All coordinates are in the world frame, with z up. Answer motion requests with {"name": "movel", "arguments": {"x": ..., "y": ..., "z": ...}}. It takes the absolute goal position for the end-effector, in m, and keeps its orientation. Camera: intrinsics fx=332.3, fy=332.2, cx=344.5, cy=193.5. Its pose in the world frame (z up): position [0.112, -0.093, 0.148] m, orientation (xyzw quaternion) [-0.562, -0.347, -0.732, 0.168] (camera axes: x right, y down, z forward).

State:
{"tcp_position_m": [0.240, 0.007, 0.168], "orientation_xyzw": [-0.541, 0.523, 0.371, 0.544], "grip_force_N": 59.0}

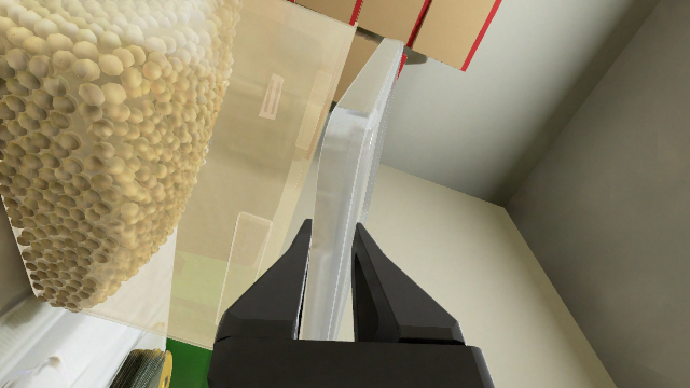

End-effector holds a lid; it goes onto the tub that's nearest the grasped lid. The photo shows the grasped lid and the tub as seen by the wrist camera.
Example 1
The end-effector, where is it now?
[0.240, 0.007, 0.168]
